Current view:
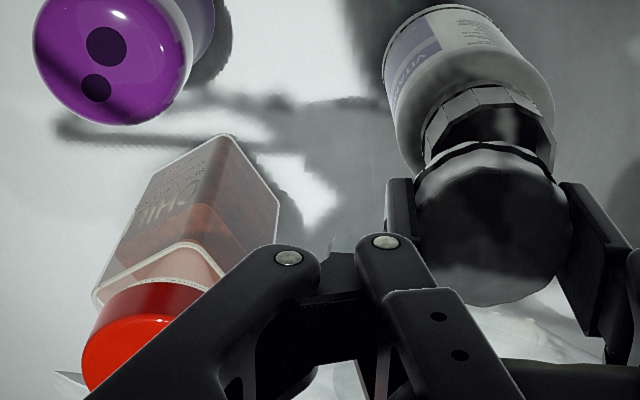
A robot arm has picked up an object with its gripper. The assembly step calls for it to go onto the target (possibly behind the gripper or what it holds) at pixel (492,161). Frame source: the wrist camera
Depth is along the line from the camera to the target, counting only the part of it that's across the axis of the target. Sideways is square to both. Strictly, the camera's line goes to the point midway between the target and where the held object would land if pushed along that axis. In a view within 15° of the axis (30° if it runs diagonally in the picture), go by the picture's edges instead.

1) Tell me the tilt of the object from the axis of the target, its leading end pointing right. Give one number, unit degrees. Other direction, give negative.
1
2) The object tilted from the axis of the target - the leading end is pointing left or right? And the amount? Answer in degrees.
right, 1°
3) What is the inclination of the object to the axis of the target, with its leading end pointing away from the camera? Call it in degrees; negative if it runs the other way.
5
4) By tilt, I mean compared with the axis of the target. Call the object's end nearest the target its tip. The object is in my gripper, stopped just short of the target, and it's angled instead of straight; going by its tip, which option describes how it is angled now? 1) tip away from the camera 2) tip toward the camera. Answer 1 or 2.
1
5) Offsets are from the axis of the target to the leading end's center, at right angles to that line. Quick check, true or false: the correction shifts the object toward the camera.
True
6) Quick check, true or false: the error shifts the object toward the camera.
False
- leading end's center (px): (480, 212)
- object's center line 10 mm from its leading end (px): (487, 231)
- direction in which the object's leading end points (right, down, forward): [0.06, -0.43, 0.90]
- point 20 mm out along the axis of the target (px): (511, 198)
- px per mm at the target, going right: 3.9
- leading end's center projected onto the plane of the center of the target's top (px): (471, 190)
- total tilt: 5°
